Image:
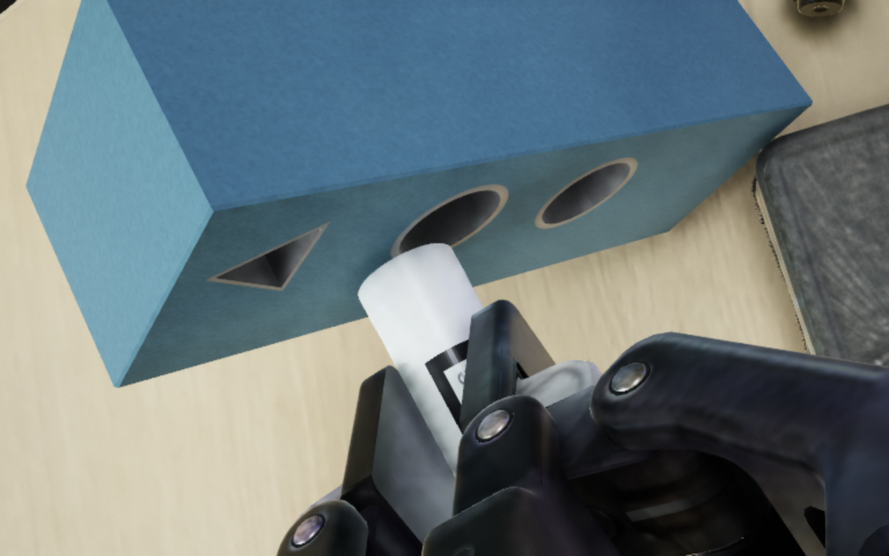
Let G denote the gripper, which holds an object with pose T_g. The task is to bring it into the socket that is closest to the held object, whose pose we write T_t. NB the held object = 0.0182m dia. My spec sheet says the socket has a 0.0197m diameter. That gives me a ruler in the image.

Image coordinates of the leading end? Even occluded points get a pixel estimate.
(404, 271)
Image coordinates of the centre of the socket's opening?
(450, 224)
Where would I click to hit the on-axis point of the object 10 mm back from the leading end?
(430, 320)
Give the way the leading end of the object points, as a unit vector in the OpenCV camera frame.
[-0.46, -0.84, 0.30]
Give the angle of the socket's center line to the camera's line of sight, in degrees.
70 degrees
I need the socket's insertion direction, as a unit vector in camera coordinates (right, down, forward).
[-0.48, -0.83, 0.29]
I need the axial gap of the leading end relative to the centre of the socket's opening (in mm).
2 mm
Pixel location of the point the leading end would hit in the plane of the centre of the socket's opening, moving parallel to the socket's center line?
(398, 260)
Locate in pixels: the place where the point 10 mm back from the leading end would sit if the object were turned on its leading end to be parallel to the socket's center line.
(431, 319)
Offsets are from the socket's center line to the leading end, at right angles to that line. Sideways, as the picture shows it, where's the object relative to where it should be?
Too far left
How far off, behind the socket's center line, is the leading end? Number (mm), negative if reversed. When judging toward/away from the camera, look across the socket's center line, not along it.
2
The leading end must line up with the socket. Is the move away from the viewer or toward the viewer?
Toward
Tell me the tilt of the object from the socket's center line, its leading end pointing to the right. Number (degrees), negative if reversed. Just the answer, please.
1
